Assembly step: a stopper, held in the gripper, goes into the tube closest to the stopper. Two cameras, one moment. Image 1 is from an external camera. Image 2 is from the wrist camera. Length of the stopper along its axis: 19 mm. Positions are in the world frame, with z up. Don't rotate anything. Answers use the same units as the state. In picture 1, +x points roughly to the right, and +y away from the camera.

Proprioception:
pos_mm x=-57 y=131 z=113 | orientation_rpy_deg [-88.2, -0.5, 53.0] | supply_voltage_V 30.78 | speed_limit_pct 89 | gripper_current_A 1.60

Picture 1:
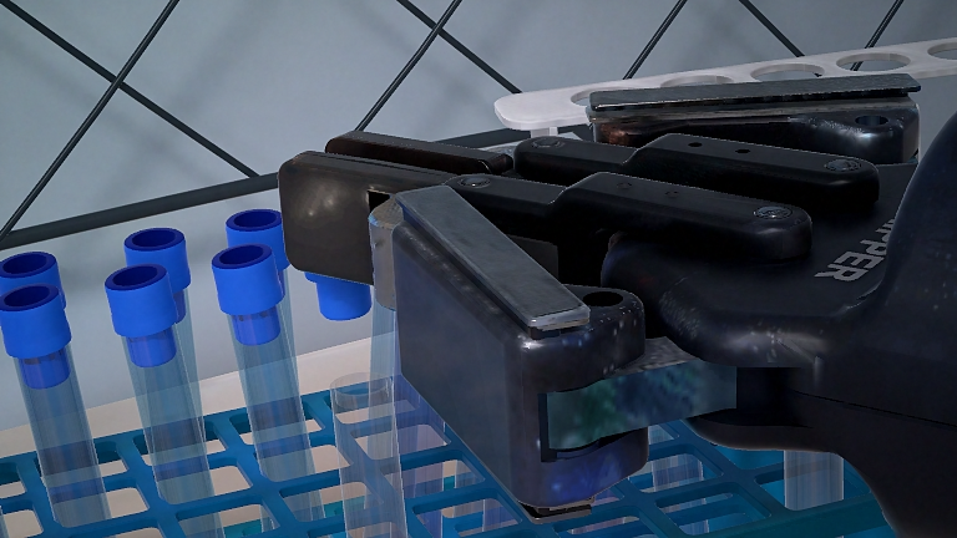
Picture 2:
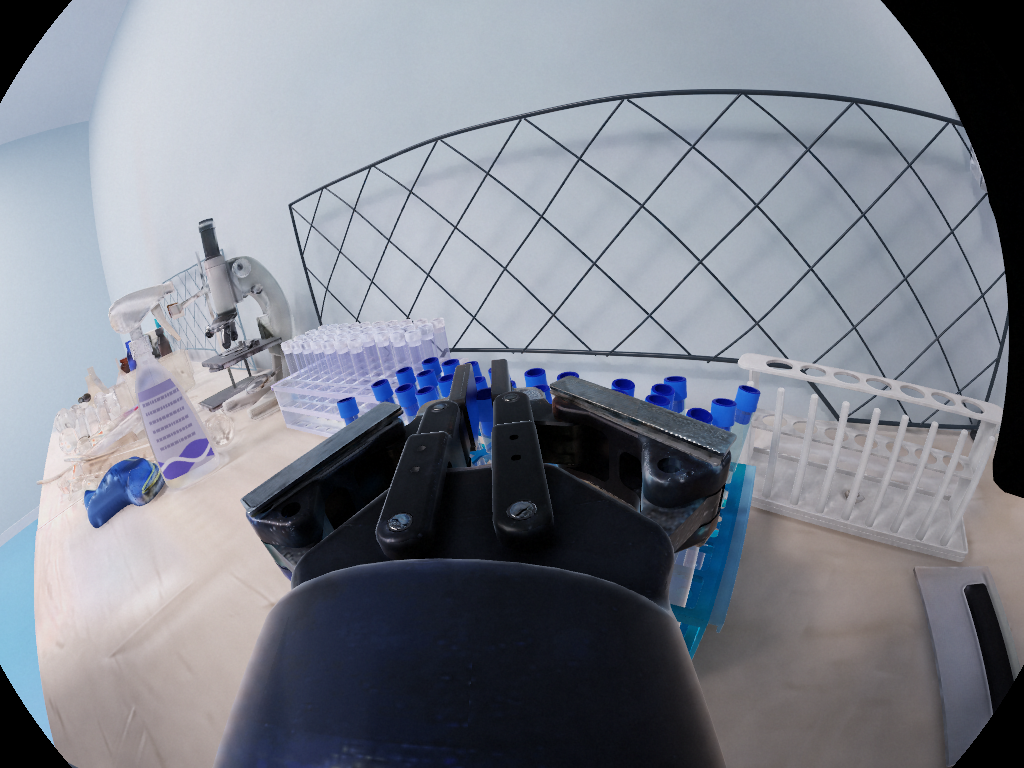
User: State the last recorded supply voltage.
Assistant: 30.78 V
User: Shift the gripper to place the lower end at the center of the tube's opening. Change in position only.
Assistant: x=1 y=-6 z=-13
